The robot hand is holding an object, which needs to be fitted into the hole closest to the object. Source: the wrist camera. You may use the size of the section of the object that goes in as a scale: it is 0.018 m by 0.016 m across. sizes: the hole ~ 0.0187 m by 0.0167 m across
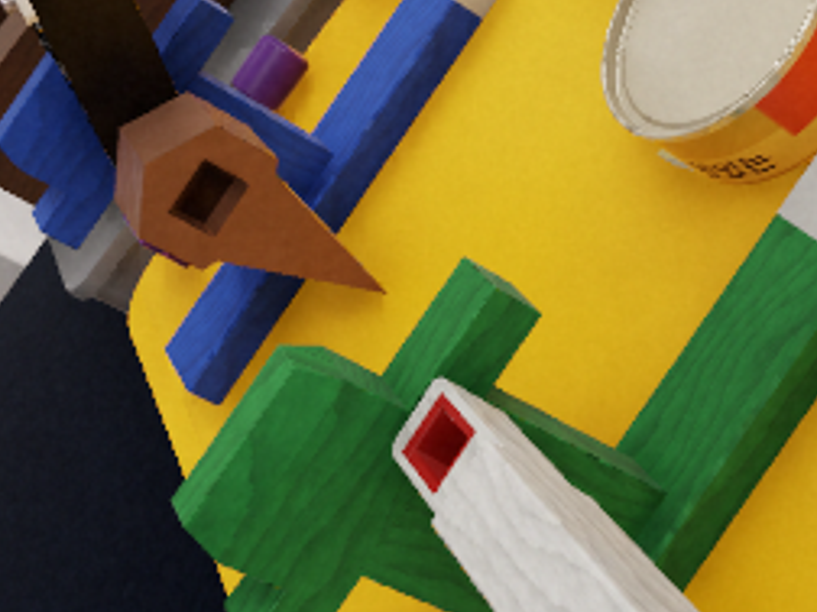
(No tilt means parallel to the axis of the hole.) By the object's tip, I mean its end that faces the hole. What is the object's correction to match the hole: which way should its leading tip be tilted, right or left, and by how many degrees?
Left, 4 degrees

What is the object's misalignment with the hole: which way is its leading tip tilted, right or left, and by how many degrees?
Right, 4 degrees

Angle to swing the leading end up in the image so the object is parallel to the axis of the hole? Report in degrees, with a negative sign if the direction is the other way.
+7

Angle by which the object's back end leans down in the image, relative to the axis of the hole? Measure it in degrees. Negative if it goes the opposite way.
-7

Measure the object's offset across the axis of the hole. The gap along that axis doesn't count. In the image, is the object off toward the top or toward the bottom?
Top

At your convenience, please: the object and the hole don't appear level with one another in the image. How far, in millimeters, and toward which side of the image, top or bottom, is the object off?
Toward the top, 16.1 mm

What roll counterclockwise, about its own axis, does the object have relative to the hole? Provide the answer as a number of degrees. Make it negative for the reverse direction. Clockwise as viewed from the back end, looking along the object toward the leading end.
-1

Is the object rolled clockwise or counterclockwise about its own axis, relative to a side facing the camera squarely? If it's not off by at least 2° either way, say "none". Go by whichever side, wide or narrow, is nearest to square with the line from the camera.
Counterclockwise
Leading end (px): (439, 423)
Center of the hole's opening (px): (209, 198)
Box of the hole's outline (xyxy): [167, 158, 250, 237]
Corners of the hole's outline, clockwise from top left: (204, 158), (250, 184), (214, 237), (167, 213)
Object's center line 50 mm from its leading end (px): (532, 534)
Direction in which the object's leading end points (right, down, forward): [-0.37, -0.19, 0.91]
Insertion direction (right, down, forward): [-0.44, -0.29, 0.85]
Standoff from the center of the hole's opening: 16.70 cm
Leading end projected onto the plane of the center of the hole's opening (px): (212, 145)
